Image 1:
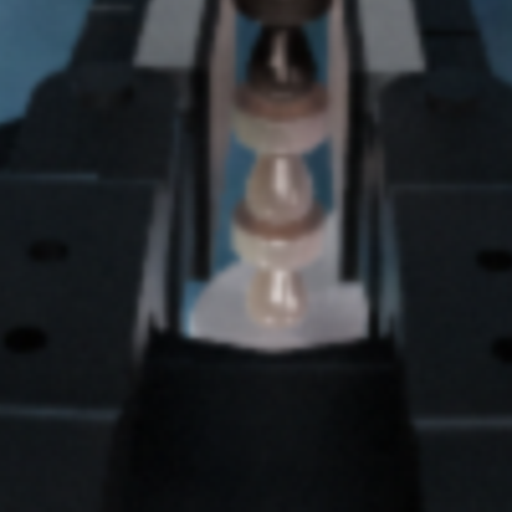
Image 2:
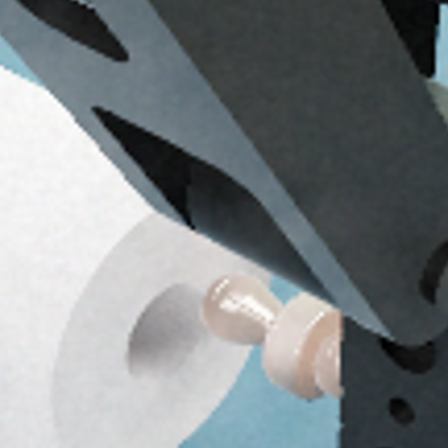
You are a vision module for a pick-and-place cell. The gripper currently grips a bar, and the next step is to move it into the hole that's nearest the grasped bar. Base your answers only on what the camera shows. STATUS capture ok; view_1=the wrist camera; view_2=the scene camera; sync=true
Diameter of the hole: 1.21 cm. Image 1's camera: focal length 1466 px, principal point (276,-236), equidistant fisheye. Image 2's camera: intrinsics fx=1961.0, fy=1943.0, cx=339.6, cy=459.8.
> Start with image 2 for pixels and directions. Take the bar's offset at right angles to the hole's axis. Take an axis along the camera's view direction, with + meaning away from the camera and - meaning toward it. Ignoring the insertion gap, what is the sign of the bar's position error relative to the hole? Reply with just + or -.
+
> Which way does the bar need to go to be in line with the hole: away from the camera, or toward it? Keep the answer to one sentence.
It needs to go toward the camera.
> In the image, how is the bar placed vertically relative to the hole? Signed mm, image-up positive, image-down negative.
+6.0 mm
